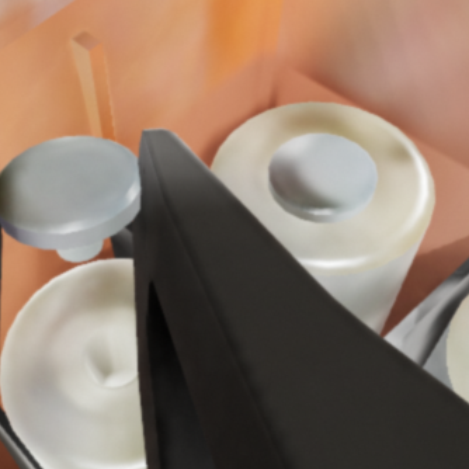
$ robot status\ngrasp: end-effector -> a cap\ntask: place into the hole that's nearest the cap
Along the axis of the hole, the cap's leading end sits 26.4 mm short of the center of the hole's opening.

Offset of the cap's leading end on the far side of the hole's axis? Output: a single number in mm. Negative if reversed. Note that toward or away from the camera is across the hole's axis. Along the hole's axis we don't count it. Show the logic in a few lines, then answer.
Leading end at (79, 245), hole at (112, 357)
Gap along the axis ≈ 26.4 mm
Pushed straight in, it lands at (107, 346)
Its miss has a component of 11.6 px further from the camera
Scale that way ≈ 6.63 px/mm
Offset = 11.6 / 6.63 = 1.7 mm
Answer: 1.7
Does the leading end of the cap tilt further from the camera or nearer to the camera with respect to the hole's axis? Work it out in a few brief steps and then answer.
Leading end at (79, 245)
10 mm back along its center line: (65, 174)
If it were straight, that would be at (65, 191)
The difference has a component of 18.0 px further from the camera
At about 7.76 px/mm, that's 18.0 / 7.76 = 2.3 mm
Its upper end leans asin(2.3 / 10) = 13° that way, so its leading end points nearer to the camera
Answer: nearer
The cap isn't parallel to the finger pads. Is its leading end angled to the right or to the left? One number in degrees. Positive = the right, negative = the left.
9
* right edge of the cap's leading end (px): (103, 239)
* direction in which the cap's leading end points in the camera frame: [0.16, 0.75, 0.65]
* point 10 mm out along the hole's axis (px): (104, 324)
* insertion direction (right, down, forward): [0.16, 0.57, 0.81]
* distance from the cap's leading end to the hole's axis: 1.8 mm
